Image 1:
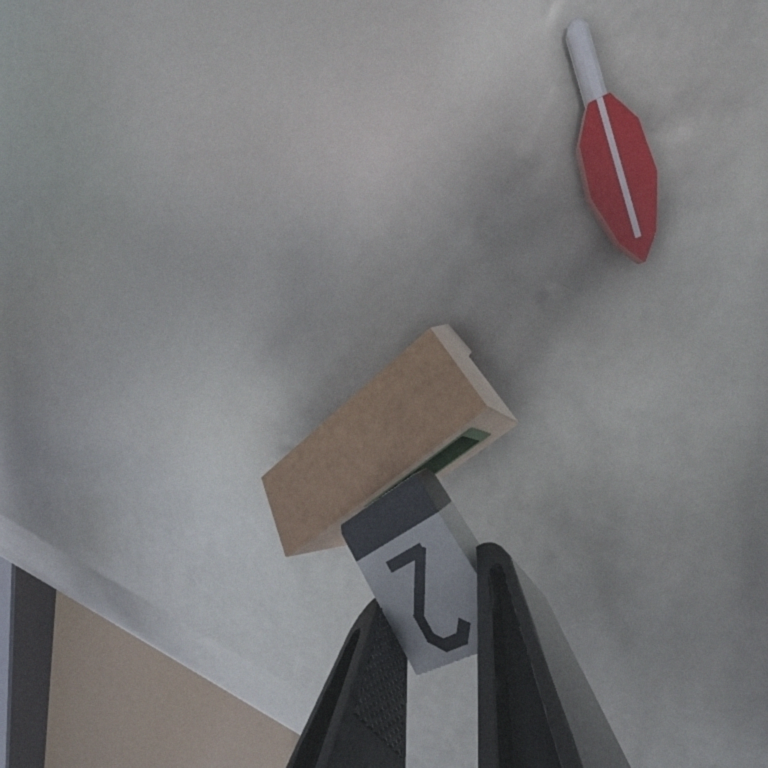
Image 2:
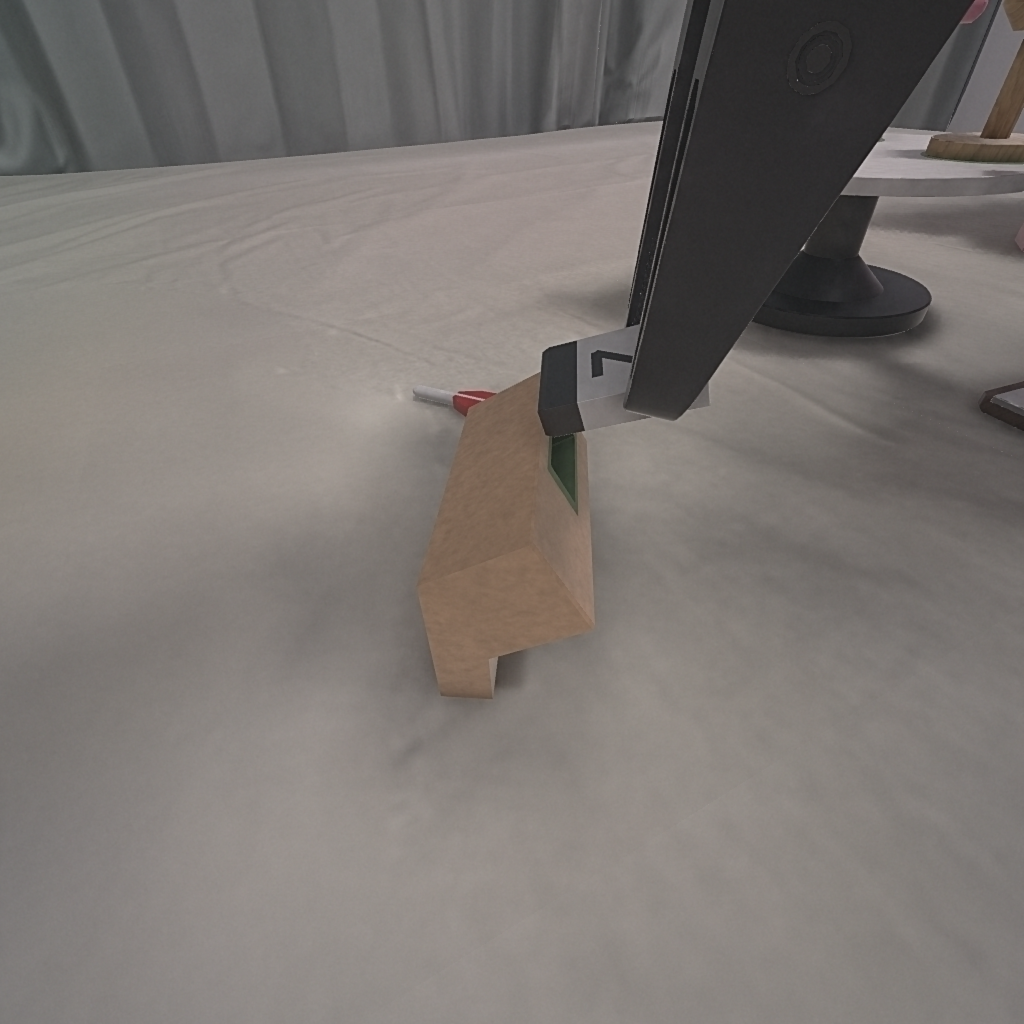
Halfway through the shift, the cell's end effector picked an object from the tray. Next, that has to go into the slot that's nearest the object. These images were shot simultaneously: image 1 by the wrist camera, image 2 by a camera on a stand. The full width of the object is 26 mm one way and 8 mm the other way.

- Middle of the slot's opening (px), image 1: [427, 470]
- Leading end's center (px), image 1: [382, 497]
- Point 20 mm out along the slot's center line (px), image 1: [466, 539]
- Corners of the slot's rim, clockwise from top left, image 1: [374, 500], [462, 435], [480, 440], [398, 499]
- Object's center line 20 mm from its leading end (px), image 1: [429, 578]
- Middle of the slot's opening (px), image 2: [564, 449]
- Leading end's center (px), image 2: [543, 391]
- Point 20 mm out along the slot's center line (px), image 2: [635, 418]
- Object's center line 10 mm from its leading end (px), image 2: [585, 382]
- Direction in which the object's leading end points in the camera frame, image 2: [-0.95, 0.16, 0.28]
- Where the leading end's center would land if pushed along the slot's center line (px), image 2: [526, 400]
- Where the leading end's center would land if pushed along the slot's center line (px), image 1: [374, 479]
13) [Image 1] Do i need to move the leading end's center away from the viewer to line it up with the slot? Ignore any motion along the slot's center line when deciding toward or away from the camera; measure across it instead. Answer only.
Yes
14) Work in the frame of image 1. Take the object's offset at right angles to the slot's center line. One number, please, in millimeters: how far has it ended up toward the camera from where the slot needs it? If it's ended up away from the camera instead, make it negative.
+15 mm
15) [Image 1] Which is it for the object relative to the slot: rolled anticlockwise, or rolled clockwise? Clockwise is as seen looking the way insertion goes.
Anticlockwise
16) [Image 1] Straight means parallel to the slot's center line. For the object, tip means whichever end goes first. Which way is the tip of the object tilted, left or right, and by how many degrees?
Left, 4 degrees
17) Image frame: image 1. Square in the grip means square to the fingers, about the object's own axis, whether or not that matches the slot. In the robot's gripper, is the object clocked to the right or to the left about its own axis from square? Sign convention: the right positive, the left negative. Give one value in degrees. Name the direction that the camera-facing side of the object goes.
-6
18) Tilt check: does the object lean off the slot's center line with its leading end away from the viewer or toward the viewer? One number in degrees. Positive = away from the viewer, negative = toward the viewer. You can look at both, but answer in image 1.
-13
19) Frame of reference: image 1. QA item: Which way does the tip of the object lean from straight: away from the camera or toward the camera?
The tip leans 13° toward the camera.
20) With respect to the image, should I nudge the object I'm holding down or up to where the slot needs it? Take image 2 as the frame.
down
